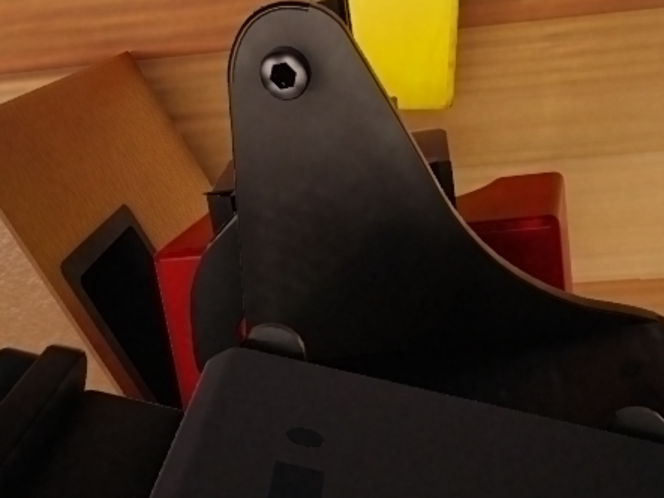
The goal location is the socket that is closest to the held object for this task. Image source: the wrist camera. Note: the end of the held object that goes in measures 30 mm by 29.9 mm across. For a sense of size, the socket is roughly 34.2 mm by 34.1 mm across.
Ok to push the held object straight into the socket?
No. Tilt the held object's rear end 23 degrees up in the image and 5 degrees away from the camera, pivoting on its leading end. Twist it 2 degrees counterclockwise, as seen from its rear end. Then guide it straight in.
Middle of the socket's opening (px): (160, 332)
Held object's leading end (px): (198, 311)
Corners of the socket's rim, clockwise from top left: (131, 223), (226, 374), (193, 456), (77, 279)
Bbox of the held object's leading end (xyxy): [149, 205, 239, 428]
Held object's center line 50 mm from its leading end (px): (496, 292)
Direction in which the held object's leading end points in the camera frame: [-0.95, 0.06, 0.31]
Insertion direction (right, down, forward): [-0.85, 0.45, 0.27]
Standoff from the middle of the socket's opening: 8.1 mm
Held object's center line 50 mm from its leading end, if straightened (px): (463, 169)
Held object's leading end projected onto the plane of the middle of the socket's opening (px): (159, 332)
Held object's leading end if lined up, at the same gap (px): (199, 311)
